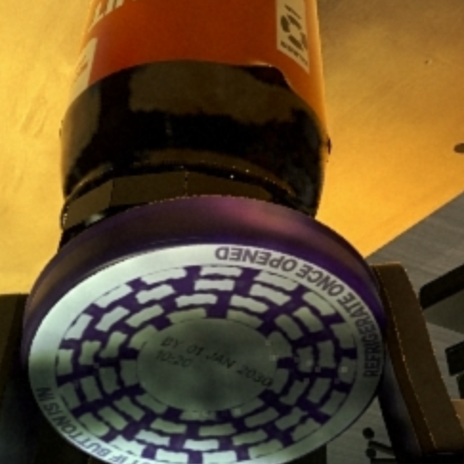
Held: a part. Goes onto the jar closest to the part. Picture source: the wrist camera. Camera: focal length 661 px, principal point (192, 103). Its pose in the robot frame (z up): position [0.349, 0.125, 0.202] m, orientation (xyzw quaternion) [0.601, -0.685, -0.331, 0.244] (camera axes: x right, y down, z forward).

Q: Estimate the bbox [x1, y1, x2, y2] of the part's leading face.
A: [24, 193, 382, 440]
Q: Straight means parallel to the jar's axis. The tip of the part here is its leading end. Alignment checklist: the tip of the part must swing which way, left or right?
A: right
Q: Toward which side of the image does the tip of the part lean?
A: Left
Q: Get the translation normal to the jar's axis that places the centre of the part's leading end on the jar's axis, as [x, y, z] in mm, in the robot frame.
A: [-18.2, 8.6, 0.0]
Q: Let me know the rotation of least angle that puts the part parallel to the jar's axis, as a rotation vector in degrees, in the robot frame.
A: [-8, -17, 0]
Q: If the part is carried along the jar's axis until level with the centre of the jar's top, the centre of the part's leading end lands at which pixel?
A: (210, 230)
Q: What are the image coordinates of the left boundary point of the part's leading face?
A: (24, 332)
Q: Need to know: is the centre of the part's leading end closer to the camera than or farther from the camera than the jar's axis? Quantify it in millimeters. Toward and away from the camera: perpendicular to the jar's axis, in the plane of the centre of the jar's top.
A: 19.5 mm closer
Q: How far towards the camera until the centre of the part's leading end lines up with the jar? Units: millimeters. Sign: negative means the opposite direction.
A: -19.5
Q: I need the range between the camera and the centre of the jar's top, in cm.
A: 15.9 cm
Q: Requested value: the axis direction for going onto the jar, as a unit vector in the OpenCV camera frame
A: [0.06, -0.75, 0.66]
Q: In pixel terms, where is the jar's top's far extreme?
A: (182, 325)
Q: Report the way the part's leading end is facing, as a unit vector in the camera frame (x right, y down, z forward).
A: [-0.03, -0.51, 0.86]
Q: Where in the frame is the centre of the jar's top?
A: (184, 272)
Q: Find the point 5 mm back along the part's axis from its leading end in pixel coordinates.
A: (205, 356)
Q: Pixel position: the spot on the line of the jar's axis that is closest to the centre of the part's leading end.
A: (176, 369)
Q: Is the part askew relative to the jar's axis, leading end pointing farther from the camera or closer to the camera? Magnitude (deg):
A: 18° farther
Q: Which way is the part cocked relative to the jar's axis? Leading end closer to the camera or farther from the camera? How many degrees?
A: 18° farther
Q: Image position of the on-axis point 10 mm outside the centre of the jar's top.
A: (181, 313)
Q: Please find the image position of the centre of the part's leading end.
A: (204, 333)
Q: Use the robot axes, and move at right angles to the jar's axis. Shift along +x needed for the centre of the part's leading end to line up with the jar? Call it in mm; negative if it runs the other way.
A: -18.2
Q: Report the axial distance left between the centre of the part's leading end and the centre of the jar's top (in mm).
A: 22.2
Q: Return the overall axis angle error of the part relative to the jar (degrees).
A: 19
